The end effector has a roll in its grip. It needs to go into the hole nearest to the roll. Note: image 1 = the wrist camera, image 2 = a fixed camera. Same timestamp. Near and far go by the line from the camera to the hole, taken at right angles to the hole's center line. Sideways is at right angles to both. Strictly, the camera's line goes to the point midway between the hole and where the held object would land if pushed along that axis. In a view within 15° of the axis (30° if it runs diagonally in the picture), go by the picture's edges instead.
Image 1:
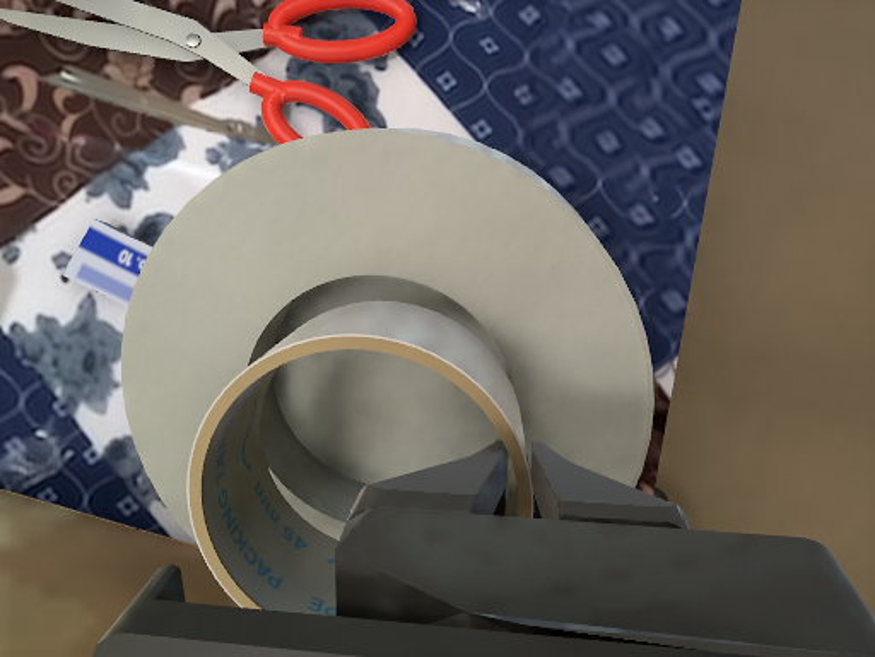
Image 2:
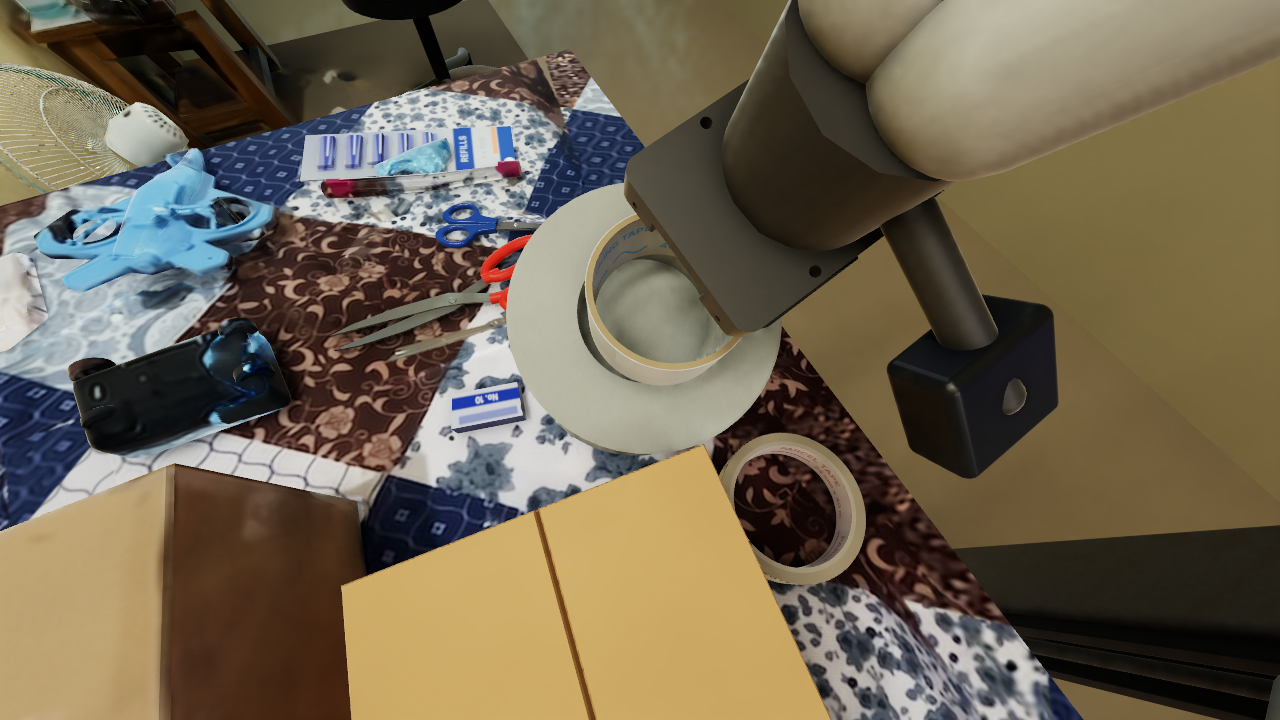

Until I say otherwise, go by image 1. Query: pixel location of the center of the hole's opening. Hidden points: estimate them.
(377, 409)

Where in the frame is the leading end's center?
(384, 436)

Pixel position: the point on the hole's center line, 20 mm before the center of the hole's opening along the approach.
(365, 438)

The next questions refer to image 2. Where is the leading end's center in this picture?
(660, 315)

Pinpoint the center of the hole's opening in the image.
(648, 312)

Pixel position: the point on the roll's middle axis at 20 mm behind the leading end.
(664, 303)

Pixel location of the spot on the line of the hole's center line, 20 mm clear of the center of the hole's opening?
(653, 304)

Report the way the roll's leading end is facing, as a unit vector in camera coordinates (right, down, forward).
[-0.08, 0.21, 0.97]

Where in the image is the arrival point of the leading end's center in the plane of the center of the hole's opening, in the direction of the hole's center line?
(658, 317)

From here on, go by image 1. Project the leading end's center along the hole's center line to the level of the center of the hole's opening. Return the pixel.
(387, 427)

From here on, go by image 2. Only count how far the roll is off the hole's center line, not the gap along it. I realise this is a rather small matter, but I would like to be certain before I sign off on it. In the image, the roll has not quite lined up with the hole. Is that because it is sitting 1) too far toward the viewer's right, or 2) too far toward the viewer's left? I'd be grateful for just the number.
1

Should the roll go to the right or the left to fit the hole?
It should go to the left.

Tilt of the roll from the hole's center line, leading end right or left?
Right

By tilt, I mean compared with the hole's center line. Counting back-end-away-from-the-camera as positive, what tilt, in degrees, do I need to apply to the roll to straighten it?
-3.7 degrees

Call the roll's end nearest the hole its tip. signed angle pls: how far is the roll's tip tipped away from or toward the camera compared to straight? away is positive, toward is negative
-3.7°
